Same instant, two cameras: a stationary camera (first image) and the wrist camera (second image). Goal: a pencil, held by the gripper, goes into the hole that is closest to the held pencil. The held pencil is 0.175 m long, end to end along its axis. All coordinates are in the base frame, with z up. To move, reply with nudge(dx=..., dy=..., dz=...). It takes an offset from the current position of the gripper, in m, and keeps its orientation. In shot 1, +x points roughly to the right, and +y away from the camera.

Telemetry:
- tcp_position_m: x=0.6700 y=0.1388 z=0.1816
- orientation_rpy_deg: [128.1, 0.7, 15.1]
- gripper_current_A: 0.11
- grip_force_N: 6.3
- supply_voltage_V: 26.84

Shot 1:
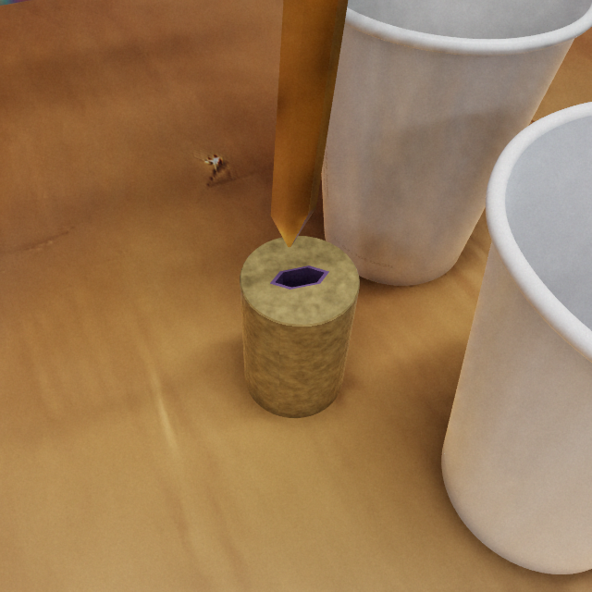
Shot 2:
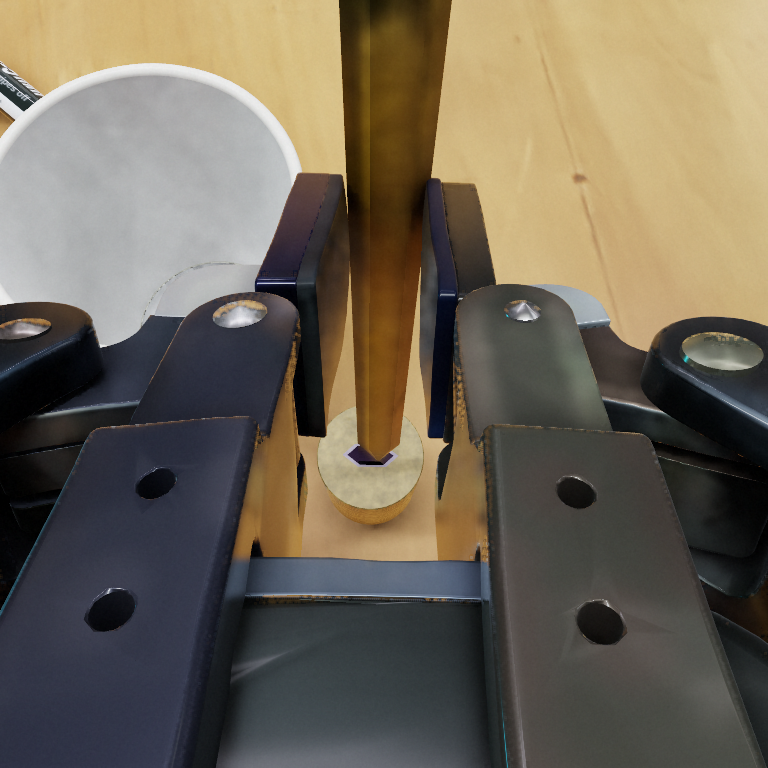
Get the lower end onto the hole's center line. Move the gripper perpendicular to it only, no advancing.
nudge(dx=0.0032, dy=-0.0025, dz=0.0000)
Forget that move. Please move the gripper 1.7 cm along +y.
nudge(dx=0.0000, dy=0.0170, dz=0.0000)
